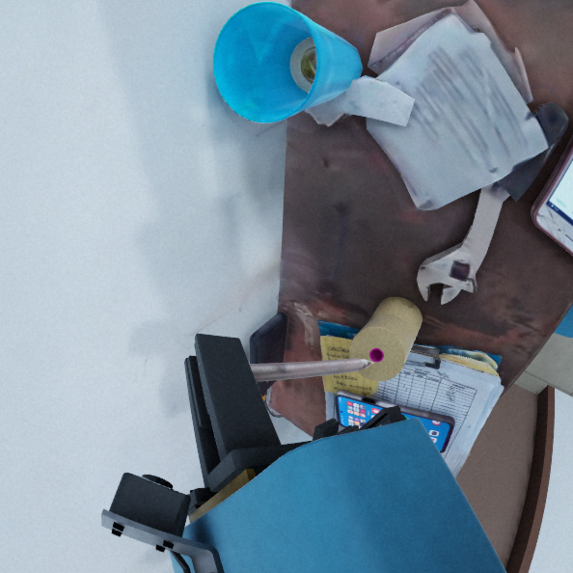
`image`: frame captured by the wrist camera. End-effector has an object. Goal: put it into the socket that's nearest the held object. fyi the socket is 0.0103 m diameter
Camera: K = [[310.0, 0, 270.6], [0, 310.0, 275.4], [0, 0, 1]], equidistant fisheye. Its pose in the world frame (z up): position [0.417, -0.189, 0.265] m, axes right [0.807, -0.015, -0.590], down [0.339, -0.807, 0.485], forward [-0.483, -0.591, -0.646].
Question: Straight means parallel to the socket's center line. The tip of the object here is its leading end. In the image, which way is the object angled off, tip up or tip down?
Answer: Tip down
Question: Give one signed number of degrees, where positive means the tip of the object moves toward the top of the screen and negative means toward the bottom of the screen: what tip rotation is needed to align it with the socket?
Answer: 14
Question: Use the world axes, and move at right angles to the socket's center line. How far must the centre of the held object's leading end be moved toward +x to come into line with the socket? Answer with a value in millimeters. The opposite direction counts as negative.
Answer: -1.4
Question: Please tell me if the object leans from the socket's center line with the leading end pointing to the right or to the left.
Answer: Right
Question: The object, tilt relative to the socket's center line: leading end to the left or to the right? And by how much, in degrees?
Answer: Right, 20 degrees
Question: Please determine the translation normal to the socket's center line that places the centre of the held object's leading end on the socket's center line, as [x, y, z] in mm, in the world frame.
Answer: [-1.4, -1.0, 0.4]
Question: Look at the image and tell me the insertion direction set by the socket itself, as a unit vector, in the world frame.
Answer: [0.00, -0.38, -0.93]
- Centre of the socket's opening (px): (376, 355)
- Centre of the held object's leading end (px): (373, 362)
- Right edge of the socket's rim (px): (382, 356)
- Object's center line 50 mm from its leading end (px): (331, 367)
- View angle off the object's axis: 34 degrees
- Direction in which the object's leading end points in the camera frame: [0.79, 0.14, 0.59]
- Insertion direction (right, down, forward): [0.55, -0.15, 0.82]
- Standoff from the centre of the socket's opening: 16.7 mm
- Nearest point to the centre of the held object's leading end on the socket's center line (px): (371, 363)
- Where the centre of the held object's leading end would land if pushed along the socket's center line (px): (378, 354)
